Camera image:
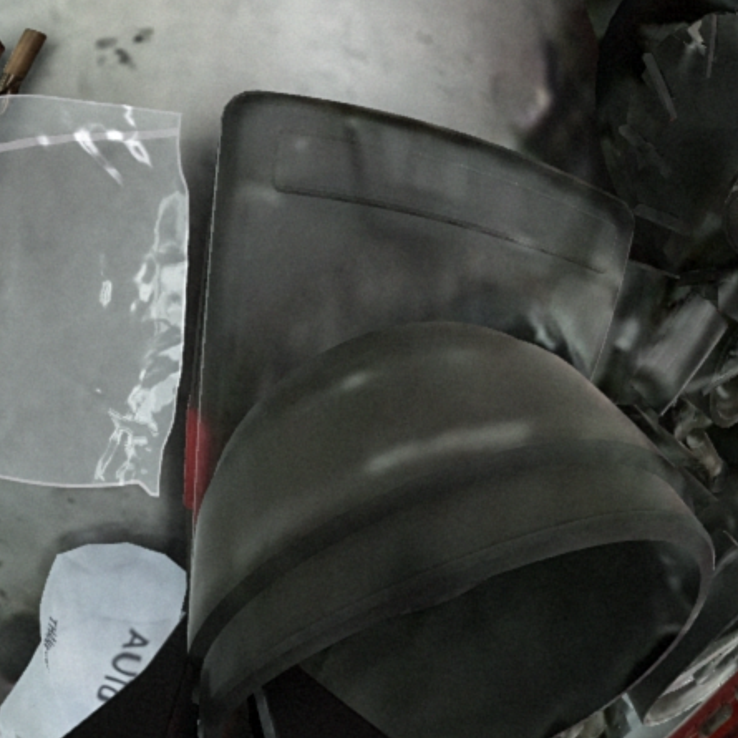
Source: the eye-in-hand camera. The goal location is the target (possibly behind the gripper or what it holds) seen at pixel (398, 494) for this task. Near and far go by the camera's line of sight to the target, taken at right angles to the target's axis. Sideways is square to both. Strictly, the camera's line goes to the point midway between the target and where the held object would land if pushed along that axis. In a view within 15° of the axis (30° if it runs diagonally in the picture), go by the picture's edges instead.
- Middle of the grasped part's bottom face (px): (409, 512)
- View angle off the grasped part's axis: 47°
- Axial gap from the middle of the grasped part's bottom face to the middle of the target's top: 10.4 mm
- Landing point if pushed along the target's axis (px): (399, 491)
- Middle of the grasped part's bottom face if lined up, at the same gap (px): (408, 515)
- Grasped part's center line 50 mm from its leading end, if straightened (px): (470, 652)
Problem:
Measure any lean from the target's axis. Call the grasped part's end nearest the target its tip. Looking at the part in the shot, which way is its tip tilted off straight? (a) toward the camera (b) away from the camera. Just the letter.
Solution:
a
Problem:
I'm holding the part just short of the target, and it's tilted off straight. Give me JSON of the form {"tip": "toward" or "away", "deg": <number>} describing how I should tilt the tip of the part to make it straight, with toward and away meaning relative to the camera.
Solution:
{"tip": "away", "deg": 4}
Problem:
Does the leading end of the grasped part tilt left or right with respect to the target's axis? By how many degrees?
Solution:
Right, 3°
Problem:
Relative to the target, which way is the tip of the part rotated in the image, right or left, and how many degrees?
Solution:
Right, 3 degrees
